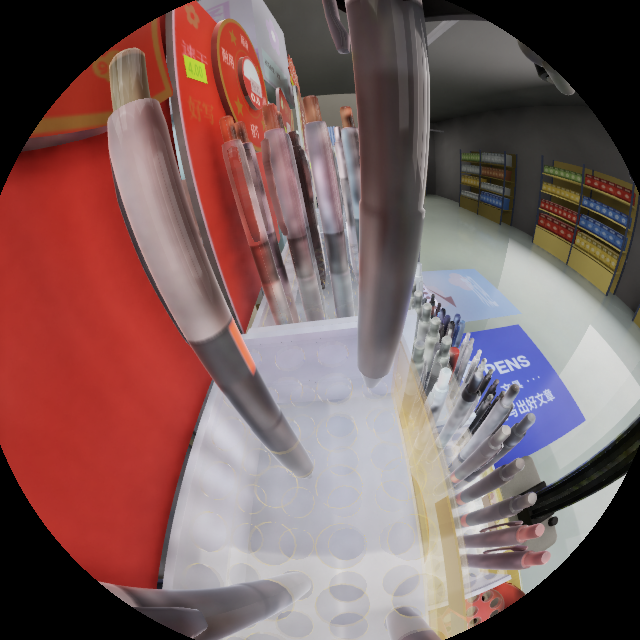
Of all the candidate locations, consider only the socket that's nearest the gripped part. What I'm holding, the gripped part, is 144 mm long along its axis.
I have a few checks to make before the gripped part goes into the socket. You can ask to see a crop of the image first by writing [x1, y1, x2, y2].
[300, 290, 460, 450]
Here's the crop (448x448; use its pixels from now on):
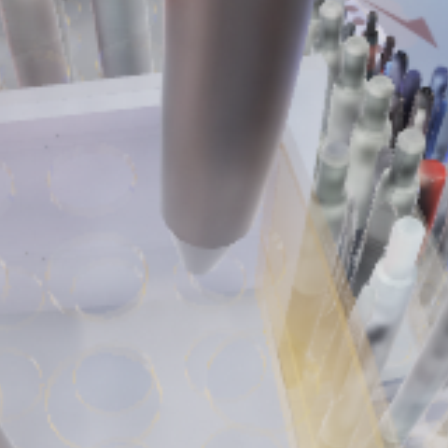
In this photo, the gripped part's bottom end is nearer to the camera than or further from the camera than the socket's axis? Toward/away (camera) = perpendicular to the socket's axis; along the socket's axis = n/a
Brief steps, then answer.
Bottom at (198, 264), socket at (236, 255)
Gap along the axis ≈ 2.5 mm
Pushed straight in, it lands at (197, 276)
Its miss has a component of 24.5 px nearer to the camera
Scale that way ≈ 6.46 px/mm
Offset = 24.5 / 6.46 = 3.8 mm
Answer: nearer
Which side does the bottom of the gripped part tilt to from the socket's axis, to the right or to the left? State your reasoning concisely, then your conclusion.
Bottom at (198, 264)
30 mm back along its center line: (226, 95)
If it were straight, that would be at (205, 54)
The difference has a component of 23.7 px to the right
At about 11.69 px/mm, that's 23.7 / 11.69 = 2.0 mm
Its tail end leans asin(2.0 / 30) = 4° that way, so its bottom points to the left
Answer: left
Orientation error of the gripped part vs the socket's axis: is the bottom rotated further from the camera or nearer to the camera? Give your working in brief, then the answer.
Bottom at (198, 264)
30 mm back along its center line: (226, 95)
If it were straight, that would be at (205, 54)
The difference has a component of 35.2 px nearer to the camera
At about 7.01 px/mm, that's 35.2 / 7.01 = 5.0 mm
Its tail end leans asin(5.0 / 30) = 10° that way, so its bottom points further from the camera
Answer: further
